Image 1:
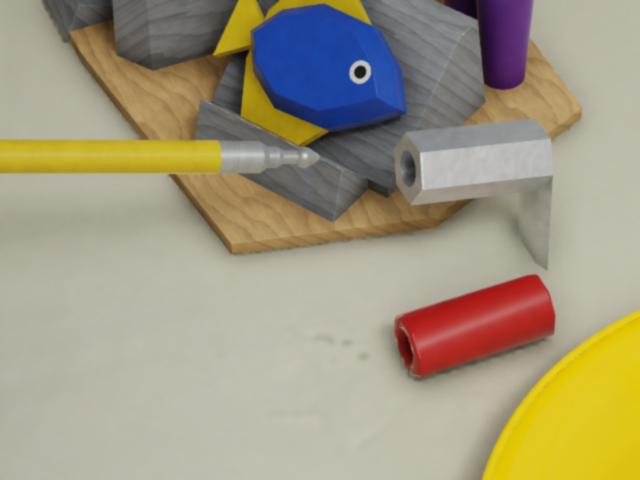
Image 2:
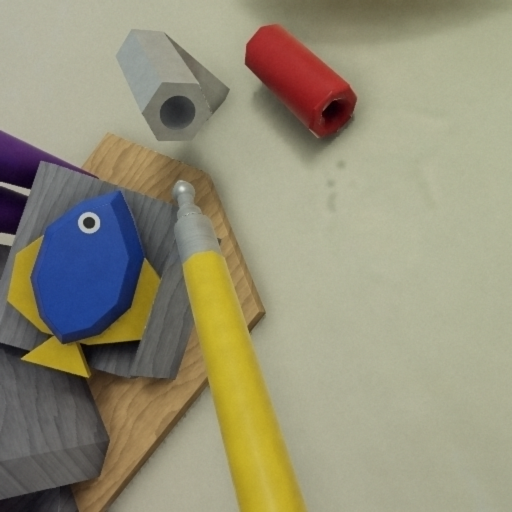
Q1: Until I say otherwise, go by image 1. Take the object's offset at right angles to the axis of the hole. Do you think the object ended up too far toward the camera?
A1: No
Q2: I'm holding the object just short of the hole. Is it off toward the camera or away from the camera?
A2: It's off away from the camera.
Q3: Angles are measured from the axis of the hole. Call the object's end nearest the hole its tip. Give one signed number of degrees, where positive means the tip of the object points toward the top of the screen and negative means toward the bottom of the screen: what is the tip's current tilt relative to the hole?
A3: -6
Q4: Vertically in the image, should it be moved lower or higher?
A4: Lower
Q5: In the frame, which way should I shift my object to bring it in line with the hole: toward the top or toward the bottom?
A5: bottom
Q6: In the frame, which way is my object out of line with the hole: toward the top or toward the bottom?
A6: top
